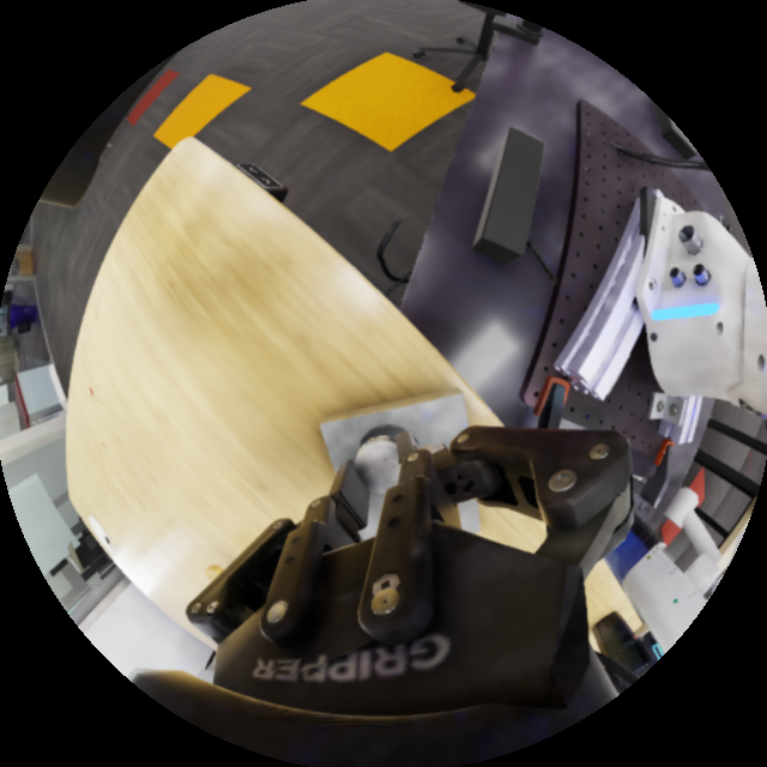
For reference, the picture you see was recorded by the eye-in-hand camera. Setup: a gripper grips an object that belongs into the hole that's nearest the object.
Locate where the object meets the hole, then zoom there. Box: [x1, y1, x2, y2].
[320, 390, 440, 510]
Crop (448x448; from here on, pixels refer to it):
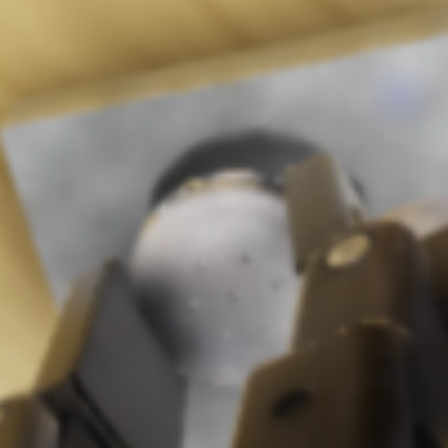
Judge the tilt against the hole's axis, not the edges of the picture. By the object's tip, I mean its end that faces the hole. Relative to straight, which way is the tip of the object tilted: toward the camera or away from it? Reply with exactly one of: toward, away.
away
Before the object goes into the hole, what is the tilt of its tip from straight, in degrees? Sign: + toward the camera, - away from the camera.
-8°
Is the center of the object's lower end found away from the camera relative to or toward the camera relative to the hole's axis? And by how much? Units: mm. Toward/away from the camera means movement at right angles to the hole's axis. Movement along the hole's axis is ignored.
0.0 mm
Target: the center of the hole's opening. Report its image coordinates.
(257, 237)
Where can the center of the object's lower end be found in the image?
(239, 270)
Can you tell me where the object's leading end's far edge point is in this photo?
(227, 363)
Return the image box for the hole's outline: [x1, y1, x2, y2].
[143, 130, 372, 334]
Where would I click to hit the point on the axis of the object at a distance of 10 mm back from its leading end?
(236, 294)
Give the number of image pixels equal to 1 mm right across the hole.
6.4
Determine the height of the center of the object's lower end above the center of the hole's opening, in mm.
11.8 mm
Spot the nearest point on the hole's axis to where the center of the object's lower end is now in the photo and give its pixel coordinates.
(253, 272)
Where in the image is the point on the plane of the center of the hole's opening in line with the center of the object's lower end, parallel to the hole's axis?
(244, 235)
